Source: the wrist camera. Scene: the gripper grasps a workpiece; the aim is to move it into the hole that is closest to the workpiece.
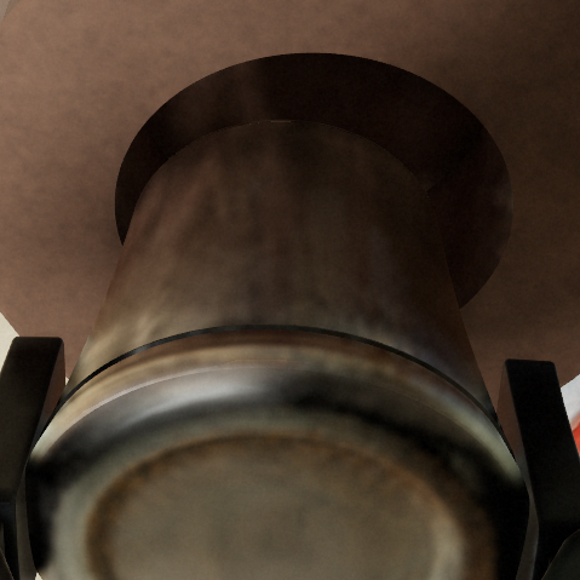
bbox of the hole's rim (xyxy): [115, 52, 512, 357]
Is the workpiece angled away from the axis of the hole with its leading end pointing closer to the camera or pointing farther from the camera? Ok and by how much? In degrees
farther, 1 deg
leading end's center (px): (284, 242)
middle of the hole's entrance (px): (311, 218)
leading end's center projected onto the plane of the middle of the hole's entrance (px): (284, 233)
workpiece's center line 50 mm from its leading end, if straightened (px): (274, 489)
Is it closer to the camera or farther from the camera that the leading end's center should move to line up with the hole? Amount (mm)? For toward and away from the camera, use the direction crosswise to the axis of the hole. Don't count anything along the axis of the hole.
closer, 3.4 mm
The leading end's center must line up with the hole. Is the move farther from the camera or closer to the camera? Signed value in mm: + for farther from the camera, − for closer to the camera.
-3.4
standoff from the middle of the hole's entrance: 2.2 mm
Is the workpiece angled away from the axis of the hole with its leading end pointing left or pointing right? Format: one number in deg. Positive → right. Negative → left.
0
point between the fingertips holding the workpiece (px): (278, 380)
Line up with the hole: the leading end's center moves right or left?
right
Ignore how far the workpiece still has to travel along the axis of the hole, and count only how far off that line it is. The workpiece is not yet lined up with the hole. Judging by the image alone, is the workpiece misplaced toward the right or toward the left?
Toward the left
